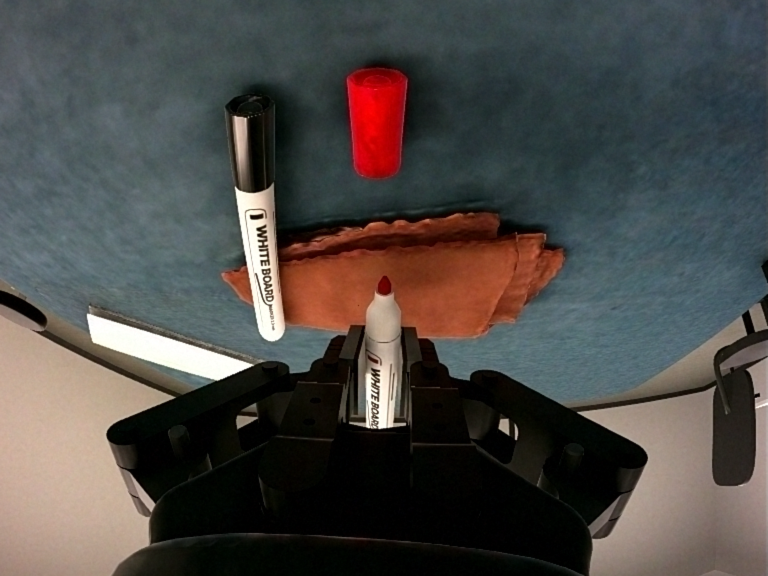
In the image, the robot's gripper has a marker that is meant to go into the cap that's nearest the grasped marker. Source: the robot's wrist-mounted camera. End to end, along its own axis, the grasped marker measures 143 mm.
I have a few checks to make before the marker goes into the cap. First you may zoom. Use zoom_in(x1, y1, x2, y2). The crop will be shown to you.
zoom_in(290, 140, 580, 430)
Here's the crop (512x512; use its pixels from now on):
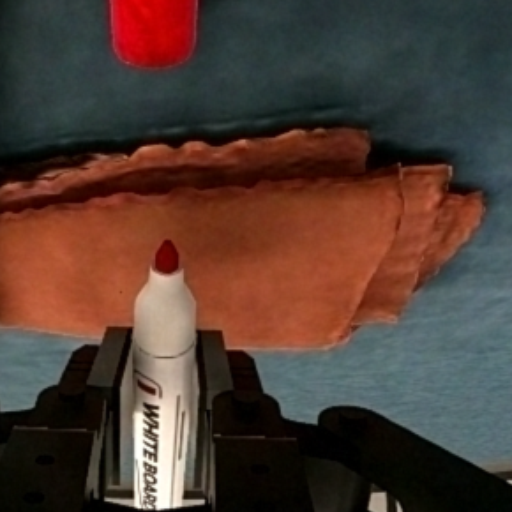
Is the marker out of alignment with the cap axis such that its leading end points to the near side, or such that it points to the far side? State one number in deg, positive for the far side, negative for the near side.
11.2
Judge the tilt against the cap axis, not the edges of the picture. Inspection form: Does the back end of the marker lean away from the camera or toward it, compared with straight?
The back end leans 11.2° toward the camera.
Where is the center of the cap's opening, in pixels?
x=154, y=45
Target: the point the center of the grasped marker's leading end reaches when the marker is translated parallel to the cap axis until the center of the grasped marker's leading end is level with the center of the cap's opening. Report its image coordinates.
x=169, y=125
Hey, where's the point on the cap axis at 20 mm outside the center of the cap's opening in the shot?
x=154, y=126
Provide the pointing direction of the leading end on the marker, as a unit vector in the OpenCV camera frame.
[0.03, -0.75, -0.66]
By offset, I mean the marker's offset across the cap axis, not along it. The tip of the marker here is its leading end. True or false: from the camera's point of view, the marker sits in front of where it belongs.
True
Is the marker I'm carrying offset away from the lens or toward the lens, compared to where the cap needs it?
It's offset toward the lens.
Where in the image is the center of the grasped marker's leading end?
x=167, y=242
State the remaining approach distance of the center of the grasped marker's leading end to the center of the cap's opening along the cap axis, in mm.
29 mm
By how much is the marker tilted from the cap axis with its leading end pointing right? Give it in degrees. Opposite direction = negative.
0.9
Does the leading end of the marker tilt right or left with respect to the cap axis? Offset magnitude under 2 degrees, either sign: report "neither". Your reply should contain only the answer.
neither
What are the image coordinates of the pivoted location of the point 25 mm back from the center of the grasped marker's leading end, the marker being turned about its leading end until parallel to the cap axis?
x=166, y=313
